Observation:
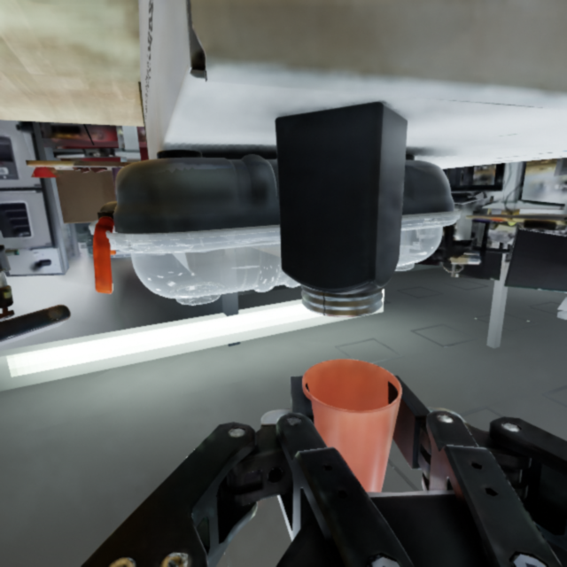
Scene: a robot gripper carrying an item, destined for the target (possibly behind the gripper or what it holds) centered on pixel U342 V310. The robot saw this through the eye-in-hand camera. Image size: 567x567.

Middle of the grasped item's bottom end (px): [351, 380]
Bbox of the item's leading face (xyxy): [302, 358, 402, 410]
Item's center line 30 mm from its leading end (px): [348, 442]
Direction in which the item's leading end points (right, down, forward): [-0.01, -0.97, -0.25]
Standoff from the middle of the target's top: 31 mm
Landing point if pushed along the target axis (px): [352, 309]
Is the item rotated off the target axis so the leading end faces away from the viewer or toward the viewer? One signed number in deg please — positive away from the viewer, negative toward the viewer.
-0.3
